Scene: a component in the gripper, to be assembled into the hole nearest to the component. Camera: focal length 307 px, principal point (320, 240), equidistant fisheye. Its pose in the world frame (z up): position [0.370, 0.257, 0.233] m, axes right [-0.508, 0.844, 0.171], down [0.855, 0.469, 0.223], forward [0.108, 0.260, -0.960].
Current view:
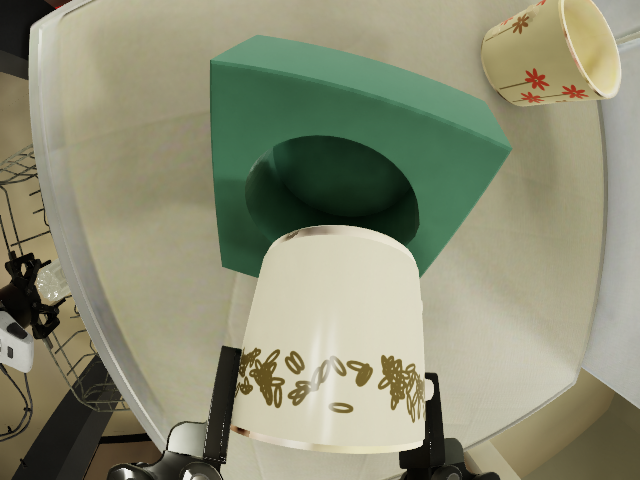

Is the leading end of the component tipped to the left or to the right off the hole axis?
left
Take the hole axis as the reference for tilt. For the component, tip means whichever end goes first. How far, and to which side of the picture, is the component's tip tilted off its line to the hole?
7° to the left
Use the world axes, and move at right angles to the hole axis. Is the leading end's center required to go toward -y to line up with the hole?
yes
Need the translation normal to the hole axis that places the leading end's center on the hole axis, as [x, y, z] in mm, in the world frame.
[-10.3, -15.5, 9.1]
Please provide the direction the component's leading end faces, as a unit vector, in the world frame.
[-0.73, -0.18, -0.66]
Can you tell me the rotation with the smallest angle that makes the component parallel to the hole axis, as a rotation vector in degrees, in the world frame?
[8, -7, -7]
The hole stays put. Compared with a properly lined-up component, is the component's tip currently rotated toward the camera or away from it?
The tip is rotated 10° toward the camera.
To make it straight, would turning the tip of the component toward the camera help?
No
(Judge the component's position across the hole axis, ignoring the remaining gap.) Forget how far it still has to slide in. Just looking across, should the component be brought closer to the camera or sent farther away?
closer
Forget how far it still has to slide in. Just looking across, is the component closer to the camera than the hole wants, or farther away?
farther away
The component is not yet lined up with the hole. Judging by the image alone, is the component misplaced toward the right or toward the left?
Toward the right
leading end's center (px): (341, 262)
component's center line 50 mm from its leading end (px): (329, 388)
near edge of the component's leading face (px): (355, 223)
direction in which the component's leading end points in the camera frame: [0.10, -0.86, 0.51]
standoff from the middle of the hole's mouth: 6.1 mm
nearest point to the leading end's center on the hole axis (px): (326, 226)
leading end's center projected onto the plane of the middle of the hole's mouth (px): (343, 251)
